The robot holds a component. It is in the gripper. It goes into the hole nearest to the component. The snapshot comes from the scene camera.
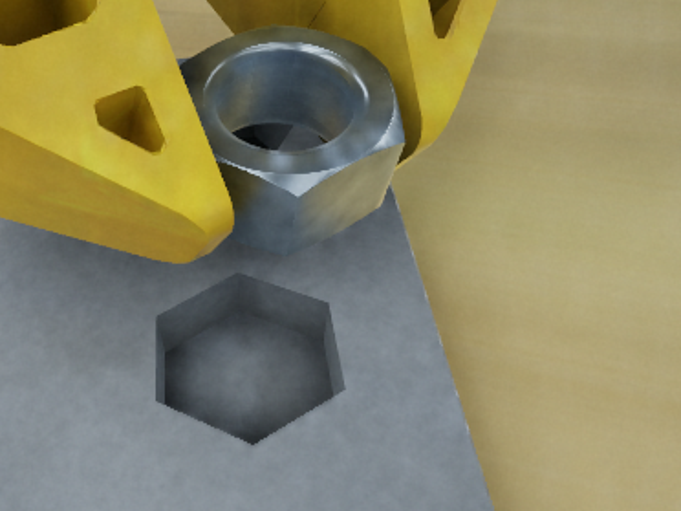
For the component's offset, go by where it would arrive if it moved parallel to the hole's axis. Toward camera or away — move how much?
11.9 mm toward the camera.
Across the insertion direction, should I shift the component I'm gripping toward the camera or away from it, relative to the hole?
I should shift it toward the camera.
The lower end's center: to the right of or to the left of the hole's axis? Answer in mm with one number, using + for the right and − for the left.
3.9
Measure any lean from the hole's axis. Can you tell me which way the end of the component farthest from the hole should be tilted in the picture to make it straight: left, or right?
Left
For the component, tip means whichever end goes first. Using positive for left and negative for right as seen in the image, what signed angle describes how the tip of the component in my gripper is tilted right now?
5°
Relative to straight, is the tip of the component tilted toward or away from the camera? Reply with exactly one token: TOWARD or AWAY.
AWAY
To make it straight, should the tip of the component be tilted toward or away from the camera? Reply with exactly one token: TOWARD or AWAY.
TOWARD
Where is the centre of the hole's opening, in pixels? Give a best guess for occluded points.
(244, 350)
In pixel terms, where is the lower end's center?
(273, 173)
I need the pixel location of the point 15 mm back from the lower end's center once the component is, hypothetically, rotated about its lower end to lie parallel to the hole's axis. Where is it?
(274, 56)
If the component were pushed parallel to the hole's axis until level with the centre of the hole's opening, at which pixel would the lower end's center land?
(272, 280)
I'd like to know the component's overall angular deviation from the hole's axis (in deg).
8°
